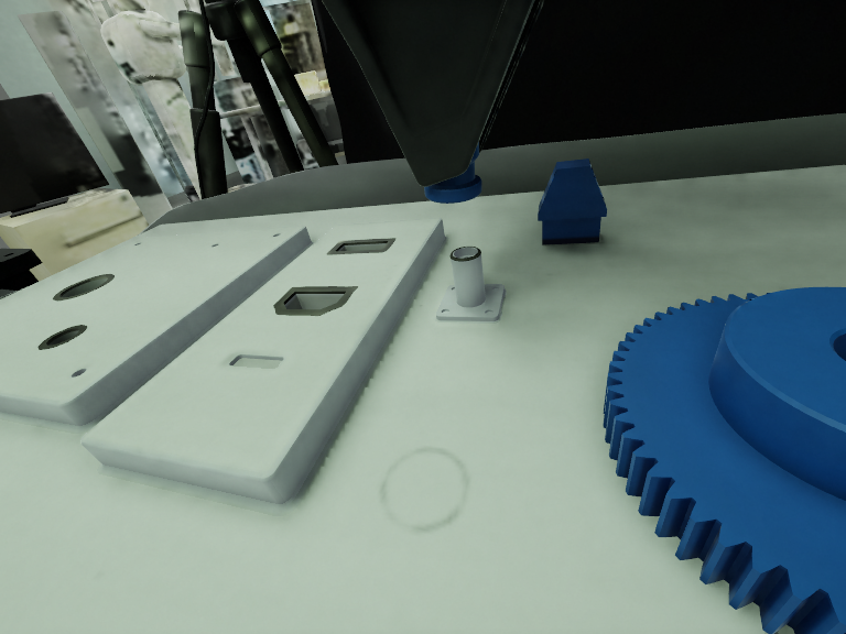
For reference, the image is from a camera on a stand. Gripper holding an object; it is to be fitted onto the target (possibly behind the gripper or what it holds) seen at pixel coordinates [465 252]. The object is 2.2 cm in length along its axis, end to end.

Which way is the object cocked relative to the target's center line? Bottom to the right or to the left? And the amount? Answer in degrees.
4 degrees left
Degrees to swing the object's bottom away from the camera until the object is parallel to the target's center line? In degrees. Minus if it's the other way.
-2
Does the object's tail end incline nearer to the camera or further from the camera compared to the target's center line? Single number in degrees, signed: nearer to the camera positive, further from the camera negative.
+2
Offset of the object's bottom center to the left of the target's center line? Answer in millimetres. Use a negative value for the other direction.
+1.2
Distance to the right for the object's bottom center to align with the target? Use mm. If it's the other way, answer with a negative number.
+1.2
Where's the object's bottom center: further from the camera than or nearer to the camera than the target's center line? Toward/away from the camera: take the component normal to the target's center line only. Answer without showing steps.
further
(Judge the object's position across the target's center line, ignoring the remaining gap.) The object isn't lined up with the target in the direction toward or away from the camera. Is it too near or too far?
Too far
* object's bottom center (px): (453, 193)
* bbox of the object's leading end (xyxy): [425, 184, 481, 204]
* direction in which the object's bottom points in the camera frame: [0.10, 0.80, 0.59]
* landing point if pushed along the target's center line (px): (460, 245)
